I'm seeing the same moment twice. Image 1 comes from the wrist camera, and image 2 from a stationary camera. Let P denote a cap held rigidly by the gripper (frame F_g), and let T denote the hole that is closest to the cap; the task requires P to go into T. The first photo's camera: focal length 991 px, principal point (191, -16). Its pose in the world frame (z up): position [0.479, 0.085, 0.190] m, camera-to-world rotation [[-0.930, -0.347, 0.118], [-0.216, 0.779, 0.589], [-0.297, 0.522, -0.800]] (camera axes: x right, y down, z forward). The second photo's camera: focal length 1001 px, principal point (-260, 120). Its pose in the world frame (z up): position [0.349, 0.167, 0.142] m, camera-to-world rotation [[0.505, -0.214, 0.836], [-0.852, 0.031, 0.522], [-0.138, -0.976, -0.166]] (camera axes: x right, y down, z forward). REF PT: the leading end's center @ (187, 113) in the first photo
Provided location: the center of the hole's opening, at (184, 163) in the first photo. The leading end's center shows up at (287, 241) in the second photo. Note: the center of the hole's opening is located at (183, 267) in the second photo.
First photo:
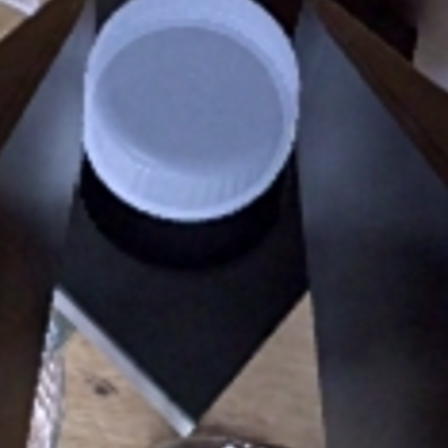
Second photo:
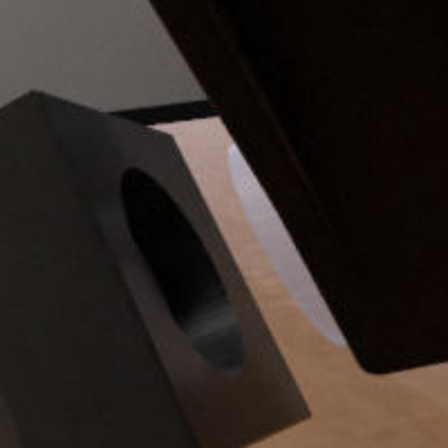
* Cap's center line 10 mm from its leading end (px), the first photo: (192, 85)
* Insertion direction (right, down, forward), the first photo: [-0.06, 0.47, 0.88]
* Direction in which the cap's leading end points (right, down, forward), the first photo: [-0.07, 0.46, 0.88]
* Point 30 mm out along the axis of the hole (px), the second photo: (421, 172)
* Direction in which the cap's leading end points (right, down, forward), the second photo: [-0.70, 0.46, 0.55]
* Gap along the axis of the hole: 12.8 mm
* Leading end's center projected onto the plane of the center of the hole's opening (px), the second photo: (193, 278)
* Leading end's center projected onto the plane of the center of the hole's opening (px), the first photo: (181, 145)
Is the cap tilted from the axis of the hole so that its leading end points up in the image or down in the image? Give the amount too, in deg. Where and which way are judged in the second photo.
0.3 degrees down
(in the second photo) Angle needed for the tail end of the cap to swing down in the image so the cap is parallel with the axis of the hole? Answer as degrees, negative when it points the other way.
0.3
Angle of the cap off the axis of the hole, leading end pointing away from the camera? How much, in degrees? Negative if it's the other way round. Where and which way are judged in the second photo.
0.5
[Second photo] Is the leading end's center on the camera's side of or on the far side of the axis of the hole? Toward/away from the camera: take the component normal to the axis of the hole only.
Far side
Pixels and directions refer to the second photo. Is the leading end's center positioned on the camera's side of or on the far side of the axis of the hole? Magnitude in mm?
1.8 mm to the far side
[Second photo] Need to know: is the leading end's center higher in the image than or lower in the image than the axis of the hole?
Lower
